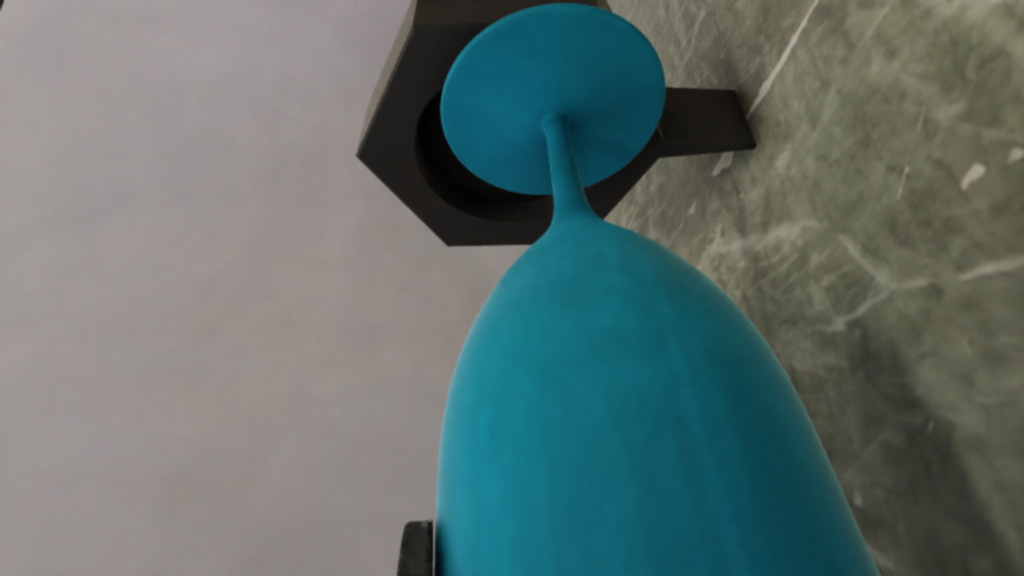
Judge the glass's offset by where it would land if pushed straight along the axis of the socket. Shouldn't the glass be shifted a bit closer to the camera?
No
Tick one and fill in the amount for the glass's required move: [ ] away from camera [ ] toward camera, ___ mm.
Away from camera, 33.5 mm
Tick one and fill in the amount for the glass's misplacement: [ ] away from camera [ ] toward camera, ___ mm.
Toward camera, 33.5 mm
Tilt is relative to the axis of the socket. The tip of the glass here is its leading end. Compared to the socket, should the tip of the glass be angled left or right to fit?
Right.
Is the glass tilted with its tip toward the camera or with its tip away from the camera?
It's tilted 2° with its tip toward the camera.
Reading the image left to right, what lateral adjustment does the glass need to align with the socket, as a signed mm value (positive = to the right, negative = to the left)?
-15.9 mm
